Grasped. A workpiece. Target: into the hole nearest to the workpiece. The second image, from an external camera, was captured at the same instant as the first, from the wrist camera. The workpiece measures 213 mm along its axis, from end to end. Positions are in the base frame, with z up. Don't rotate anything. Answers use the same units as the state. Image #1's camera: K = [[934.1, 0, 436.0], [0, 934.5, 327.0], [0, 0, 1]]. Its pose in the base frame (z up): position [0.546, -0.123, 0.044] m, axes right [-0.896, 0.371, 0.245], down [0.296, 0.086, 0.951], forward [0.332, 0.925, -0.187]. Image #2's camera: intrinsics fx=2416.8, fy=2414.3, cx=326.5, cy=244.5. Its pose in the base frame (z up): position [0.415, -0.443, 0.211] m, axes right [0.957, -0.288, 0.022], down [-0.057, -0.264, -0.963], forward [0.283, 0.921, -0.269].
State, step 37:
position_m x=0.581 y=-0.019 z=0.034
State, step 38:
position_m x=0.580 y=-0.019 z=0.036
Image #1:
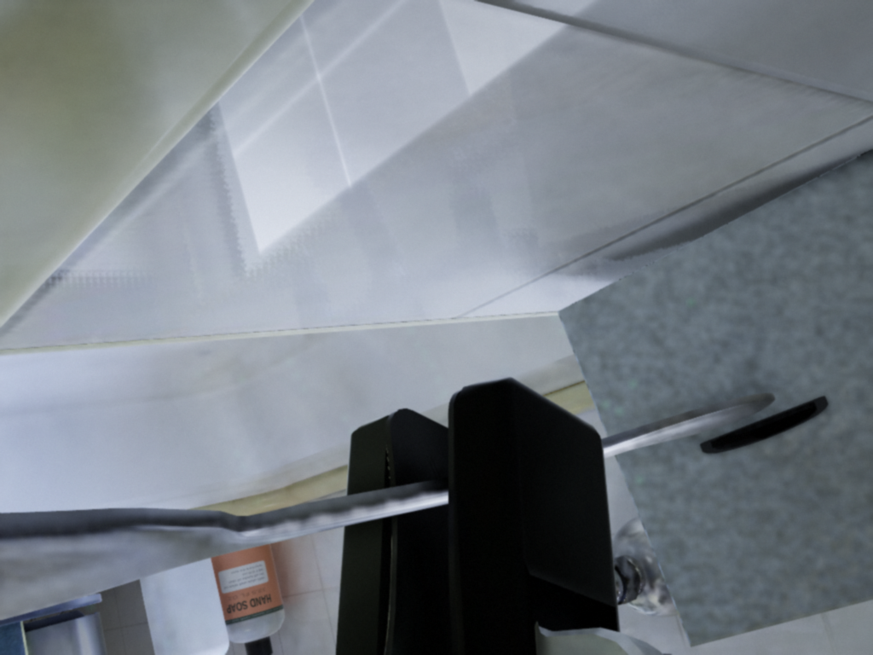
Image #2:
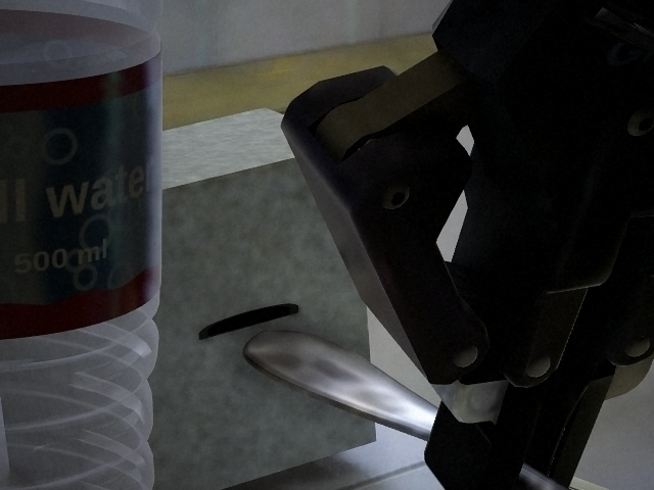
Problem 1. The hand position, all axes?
x=0.580 y=-0.019 z=0.036

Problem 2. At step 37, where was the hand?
x=0.581 y=-0.019 z=0.034

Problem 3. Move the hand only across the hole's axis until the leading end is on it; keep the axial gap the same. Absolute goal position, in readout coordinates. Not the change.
x=0.578 y=-0.020 z=0.040
